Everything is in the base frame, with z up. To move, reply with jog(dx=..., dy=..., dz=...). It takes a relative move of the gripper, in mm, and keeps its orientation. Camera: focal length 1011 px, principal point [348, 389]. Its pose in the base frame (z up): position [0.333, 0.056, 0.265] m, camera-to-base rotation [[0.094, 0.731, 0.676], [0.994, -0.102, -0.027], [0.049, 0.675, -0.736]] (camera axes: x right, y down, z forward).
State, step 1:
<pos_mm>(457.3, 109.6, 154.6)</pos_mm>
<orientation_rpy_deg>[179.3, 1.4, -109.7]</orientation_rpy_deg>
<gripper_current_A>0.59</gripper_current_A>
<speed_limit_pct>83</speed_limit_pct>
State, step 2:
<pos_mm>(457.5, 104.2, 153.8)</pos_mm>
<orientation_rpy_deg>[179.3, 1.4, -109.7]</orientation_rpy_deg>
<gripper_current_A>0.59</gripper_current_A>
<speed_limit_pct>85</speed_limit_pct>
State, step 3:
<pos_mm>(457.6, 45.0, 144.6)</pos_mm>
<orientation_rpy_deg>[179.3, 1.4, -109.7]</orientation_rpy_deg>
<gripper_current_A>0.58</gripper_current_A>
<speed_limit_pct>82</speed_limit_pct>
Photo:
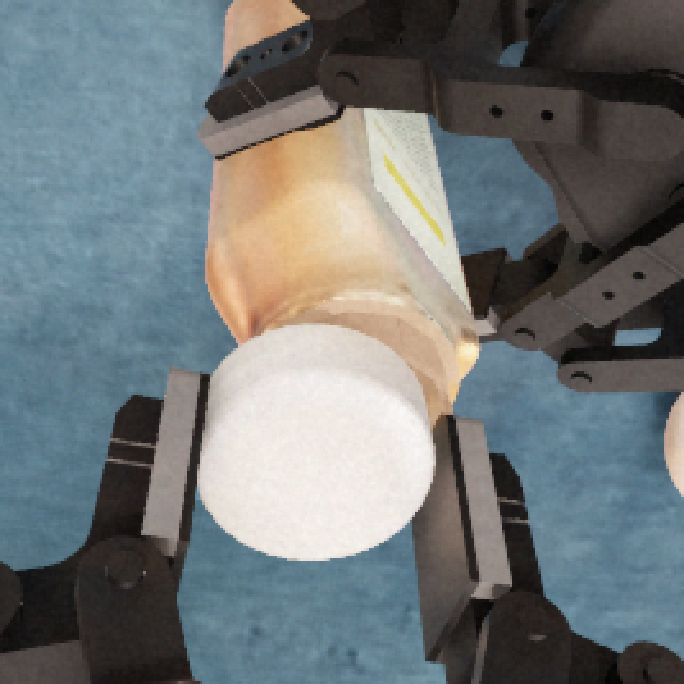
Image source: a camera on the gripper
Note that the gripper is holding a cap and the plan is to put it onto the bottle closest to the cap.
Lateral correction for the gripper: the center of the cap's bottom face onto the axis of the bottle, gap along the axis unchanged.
jog(dx=5.8, dy=7.9, dz=0.0)
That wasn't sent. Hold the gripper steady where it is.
jog(dx=0.0, dy=0.0, dz=0.0)
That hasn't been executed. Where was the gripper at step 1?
(457.3, 109.6, 154.6)
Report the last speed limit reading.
82%
